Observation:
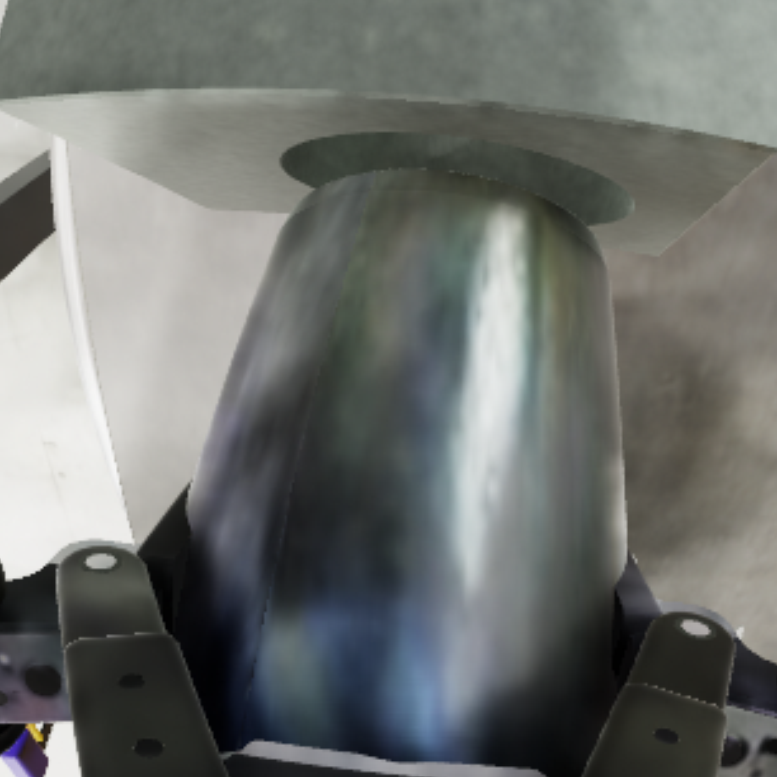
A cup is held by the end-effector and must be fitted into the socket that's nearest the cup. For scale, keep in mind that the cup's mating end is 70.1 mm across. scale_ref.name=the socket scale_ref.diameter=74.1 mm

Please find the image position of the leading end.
(444, 250)
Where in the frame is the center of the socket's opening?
(456, 187)
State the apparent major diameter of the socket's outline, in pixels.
356 px
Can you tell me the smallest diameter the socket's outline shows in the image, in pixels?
82 px
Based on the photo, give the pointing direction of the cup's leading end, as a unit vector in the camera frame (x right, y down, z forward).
[0.11, -0.98, 0.16]
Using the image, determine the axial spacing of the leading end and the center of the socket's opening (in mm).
16 mm
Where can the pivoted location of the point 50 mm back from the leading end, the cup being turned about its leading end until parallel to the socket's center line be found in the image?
(411, 514)
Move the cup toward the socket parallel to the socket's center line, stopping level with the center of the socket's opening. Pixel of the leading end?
(456, 168)
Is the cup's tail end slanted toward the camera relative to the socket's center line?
yes
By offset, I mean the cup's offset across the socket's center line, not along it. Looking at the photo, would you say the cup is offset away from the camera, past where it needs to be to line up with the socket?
No
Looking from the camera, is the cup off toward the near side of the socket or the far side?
Near side
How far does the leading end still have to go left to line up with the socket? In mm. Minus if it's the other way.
-1
